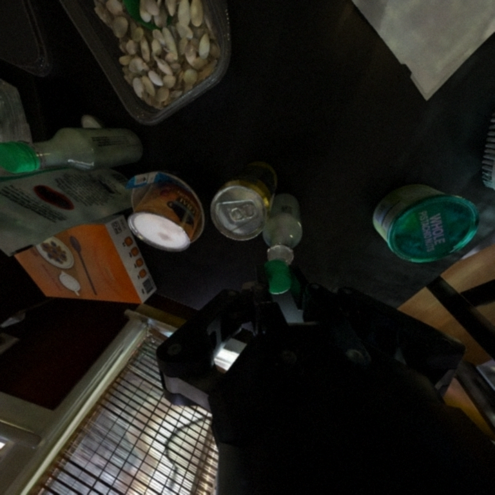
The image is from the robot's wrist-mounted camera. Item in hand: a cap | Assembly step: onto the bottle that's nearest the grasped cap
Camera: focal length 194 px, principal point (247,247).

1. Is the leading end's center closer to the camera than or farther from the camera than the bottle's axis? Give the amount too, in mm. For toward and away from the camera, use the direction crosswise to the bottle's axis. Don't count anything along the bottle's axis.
Farther, 2.8 mm

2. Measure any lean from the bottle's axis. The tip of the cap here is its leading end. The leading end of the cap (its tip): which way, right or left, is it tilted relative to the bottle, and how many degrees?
Left, 12°

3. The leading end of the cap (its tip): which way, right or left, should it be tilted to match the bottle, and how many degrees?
Right, 12°
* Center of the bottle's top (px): (279,265)
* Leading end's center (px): (274,270)
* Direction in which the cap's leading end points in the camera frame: [-0.02, -0.55, 0.83]
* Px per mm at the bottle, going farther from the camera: 0.9
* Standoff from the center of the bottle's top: 4.4 mm
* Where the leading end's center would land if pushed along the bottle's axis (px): (275,267)
